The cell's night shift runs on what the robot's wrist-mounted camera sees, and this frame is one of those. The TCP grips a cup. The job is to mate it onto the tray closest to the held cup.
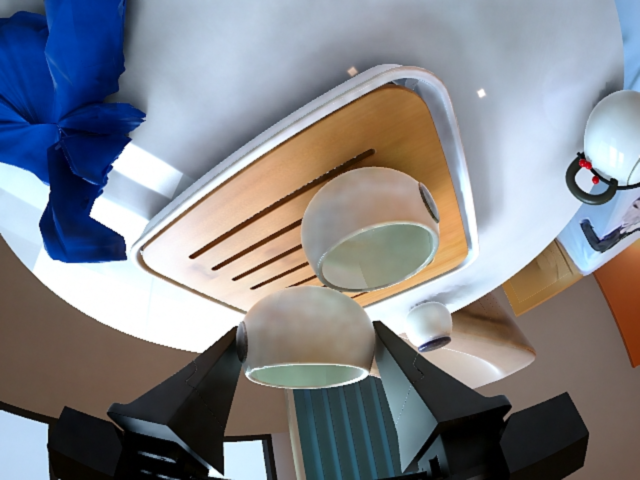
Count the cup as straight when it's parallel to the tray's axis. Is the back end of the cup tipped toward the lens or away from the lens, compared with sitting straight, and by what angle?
Toward the lens, 3°

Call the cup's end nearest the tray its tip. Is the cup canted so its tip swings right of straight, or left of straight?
Right

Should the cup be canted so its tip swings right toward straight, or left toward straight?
Left

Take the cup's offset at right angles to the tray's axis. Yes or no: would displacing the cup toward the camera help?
No

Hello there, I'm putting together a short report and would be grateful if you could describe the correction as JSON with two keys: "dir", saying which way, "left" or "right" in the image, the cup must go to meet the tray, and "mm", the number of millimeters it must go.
{"dir": "right", "mm": 17.3}

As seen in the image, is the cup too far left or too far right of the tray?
Too far left
